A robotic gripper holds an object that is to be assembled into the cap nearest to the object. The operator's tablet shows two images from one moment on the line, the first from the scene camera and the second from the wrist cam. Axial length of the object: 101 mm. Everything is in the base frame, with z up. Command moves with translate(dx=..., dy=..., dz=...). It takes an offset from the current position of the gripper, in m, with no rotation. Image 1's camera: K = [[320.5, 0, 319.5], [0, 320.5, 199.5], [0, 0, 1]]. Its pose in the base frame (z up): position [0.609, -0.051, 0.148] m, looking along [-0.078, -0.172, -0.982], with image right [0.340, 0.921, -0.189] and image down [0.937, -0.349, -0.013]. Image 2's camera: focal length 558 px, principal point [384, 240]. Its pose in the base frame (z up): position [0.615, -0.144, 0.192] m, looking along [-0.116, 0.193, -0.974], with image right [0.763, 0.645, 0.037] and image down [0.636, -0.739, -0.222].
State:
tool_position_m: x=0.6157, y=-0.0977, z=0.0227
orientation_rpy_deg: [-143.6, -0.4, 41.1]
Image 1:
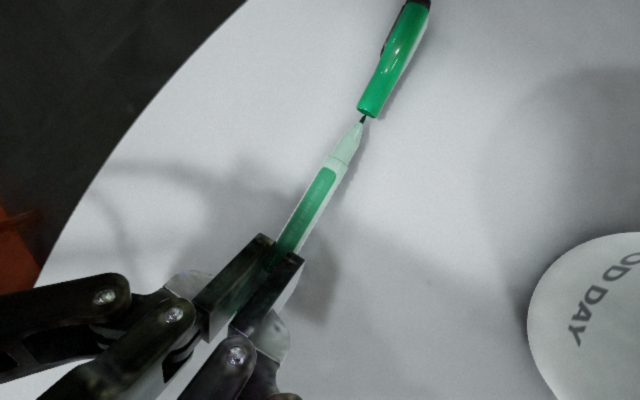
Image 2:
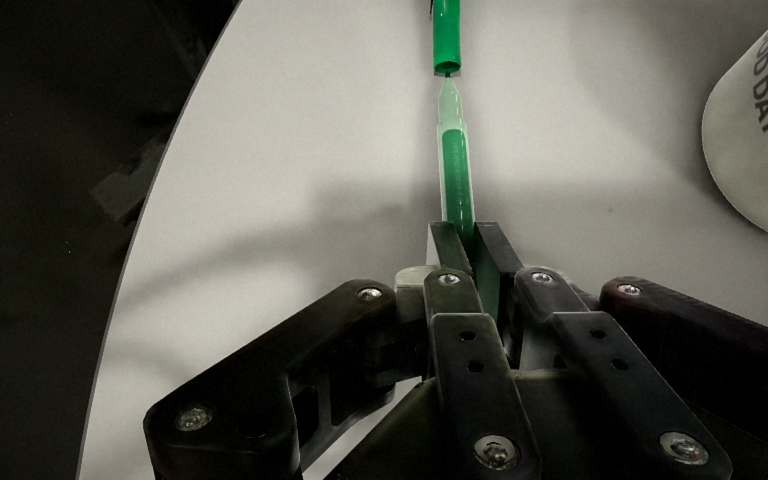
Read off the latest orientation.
[-143.6, -0.4, 41.1]
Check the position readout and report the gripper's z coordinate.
0.0227
